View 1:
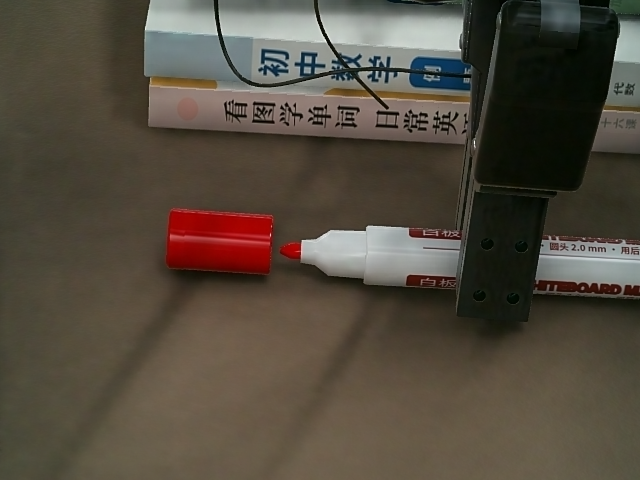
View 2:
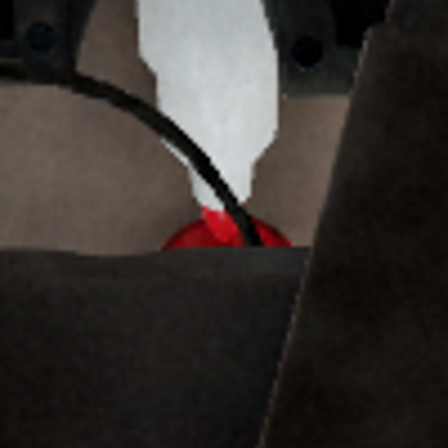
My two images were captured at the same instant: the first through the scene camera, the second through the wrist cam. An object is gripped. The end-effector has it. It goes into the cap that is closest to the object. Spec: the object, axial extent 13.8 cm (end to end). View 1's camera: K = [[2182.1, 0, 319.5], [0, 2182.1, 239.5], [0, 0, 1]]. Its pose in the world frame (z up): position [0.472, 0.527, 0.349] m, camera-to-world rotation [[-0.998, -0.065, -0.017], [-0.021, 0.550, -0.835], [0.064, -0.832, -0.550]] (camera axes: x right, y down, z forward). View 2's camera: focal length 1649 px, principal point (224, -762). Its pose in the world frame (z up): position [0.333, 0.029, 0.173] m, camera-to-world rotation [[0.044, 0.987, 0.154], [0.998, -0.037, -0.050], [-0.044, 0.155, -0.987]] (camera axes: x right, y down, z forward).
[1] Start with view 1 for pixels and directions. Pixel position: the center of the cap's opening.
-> (271, 245)
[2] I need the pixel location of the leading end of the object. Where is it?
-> (279, 250)
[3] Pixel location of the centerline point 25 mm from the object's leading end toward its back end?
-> (368, 255)
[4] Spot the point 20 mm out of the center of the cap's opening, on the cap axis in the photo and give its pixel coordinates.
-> (342, 249)
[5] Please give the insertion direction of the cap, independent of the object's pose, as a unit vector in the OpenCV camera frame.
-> [-1.00, -0.07, -0.02]
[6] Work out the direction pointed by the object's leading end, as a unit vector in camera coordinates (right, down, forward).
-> [-1.00, -0.05, -0.01]
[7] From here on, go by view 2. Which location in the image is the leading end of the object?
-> (224, 236)
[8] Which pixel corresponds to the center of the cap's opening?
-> (225, 266)
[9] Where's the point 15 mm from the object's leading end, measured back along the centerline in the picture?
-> (218, 116)
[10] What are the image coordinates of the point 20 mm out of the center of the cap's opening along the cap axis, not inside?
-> (217, 104)
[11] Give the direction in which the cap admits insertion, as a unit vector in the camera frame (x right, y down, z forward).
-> [0.04, 0.99, 0.15]
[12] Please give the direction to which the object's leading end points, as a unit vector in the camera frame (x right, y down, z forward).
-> [0.04, 0.98, 0.17]
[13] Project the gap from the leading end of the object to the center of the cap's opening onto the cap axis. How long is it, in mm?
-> 2.4 mm
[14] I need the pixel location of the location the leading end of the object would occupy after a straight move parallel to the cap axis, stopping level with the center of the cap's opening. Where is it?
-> (225, 255)
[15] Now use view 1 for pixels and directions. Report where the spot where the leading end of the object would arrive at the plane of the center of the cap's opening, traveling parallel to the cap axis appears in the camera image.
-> (271, 249)
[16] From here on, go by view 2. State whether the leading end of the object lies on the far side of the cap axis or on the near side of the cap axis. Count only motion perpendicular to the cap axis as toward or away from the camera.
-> far side
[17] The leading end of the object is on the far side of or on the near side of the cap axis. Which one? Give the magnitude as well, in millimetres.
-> 1.6 mm to the far side
